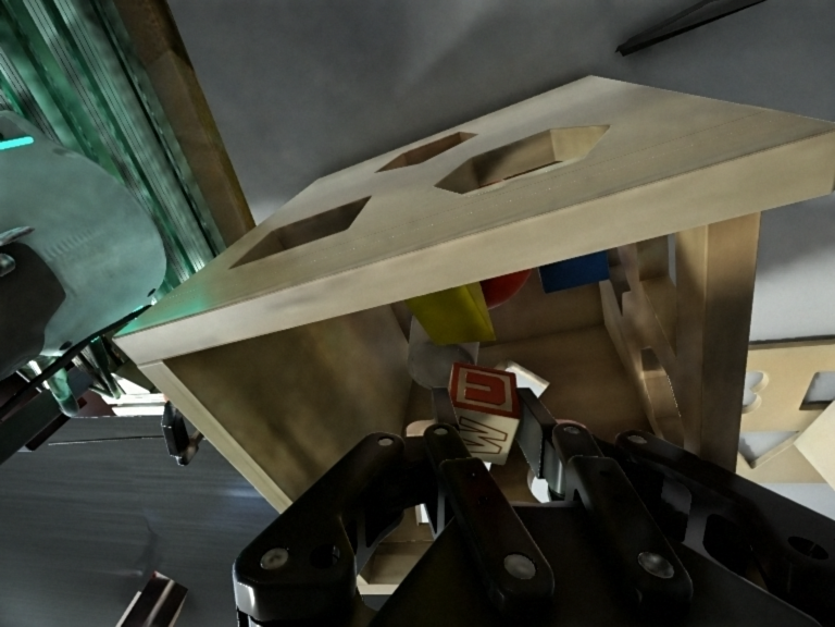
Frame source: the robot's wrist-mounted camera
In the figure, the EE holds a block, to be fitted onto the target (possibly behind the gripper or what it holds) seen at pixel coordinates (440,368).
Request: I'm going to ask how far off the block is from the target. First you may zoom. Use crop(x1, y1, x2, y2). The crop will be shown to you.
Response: crop(350, 230, 630, 510)
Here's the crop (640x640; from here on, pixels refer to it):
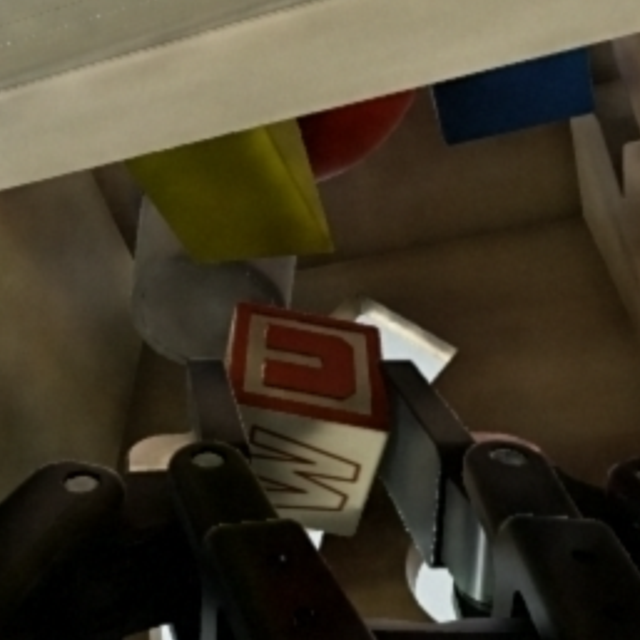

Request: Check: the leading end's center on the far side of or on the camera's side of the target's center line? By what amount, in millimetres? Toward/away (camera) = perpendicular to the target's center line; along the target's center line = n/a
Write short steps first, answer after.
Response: Leading end at (294, 364), target at (207, 315)
Gap along the axis ≈ 15.6 mm
Pushed straight on, it lands at (295, 316)
Its miss has a component of 6.3 px towards the camera
Scale that way ≈ 3.21 px/mm
Offset = 6.3 / 3.21 = 2.0 mm
So: 2.0 mm to the camera's side

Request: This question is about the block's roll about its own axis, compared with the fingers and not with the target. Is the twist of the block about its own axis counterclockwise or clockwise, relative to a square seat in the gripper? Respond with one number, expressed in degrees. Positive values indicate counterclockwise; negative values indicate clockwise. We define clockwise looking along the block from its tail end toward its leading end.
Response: -5

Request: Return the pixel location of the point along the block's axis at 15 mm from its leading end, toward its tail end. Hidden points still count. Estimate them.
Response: (293, 415)

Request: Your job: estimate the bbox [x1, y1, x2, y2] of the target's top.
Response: [128, 253, 287, 371]

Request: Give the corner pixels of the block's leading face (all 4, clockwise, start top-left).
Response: (237, 297), (381, 323), (348, 427), (216, 402)

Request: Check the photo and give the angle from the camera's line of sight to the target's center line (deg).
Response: 42

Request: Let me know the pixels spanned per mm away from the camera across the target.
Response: 3.2

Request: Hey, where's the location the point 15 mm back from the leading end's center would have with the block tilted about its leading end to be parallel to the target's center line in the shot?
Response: (294, 418)

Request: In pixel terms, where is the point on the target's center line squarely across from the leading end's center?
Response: (201, 363)
